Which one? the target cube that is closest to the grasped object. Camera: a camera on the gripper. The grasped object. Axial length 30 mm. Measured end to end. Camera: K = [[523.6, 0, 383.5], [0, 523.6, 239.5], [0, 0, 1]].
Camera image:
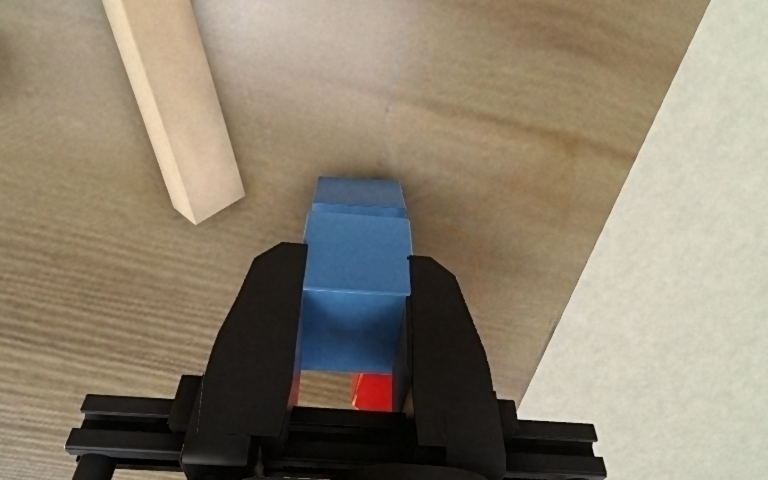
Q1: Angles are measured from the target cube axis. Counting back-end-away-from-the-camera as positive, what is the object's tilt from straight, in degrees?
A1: 14 degrees

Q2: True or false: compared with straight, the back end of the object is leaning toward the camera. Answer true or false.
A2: false

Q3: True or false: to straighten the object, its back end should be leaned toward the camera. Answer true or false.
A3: true

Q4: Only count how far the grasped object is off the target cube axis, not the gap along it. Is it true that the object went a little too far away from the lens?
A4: No

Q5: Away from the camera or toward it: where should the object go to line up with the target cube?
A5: Away from it

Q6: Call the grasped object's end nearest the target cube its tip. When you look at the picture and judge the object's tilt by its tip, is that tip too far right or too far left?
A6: The tip is too far right.
